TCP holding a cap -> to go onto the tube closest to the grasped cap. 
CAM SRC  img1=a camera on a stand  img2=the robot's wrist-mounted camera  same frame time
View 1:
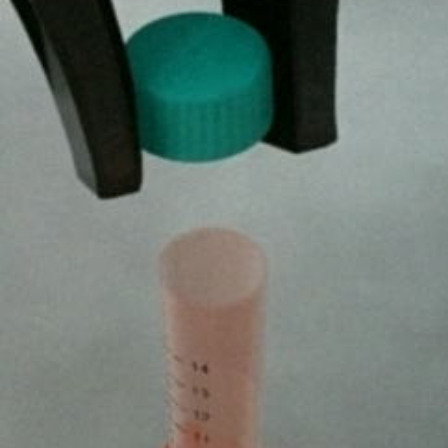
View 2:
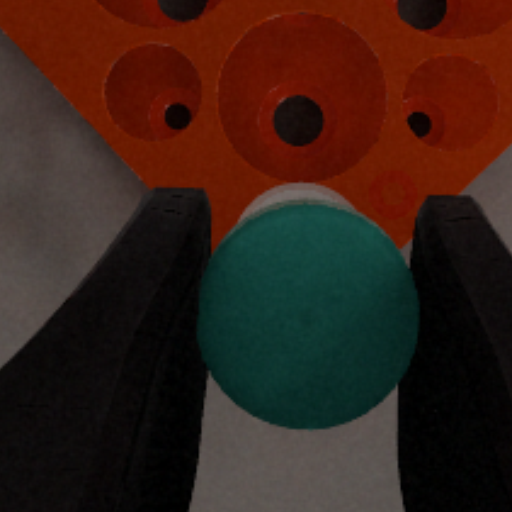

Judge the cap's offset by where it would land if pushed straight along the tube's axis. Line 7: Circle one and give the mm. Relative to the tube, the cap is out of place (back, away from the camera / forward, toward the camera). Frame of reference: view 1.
Back, away from the camera, 4 mm

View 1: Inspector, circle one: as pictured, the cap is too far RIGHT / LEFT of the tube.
Left

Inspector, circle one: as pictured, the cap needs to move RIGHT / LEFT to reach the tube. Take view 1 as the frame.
Right

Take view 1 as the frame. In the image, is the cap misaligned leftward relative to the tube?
Yes
